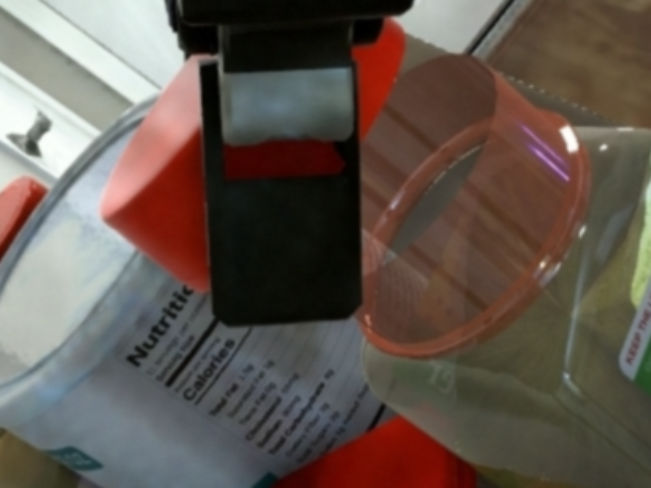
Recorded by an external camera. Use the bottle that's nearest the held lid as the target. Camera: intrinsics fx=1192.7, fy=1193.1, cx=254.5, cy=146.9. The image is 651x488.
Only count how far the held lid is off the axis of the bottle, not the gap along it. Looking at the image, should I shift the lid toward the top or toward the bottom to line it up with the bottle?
Shift it toward the top of the image.

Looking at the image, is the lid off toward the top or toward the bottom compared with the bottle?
It's off toward the bottom of the image.

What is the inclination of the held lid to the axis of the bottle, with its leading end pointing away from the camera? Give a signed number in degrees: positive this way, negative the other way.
-9
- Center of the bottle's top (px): (458, 225)
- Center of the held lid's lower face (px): (293, 155)
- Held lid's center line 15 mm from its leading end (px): (222, 100)
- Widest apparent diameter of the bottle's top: 297 px
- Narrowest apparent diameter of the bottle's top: 158 px
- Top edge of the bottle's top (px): (553, 109)
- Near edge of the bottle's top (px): (530, 279)
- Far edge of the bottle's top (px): (402, 182)
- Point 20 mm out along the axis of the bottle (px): (380, 160)
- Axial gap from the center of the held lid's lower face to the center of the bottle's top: 33.7 mm
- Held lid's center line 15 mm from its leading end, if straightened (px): (226, 102)
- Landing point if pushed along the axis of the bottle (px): (431, 264)
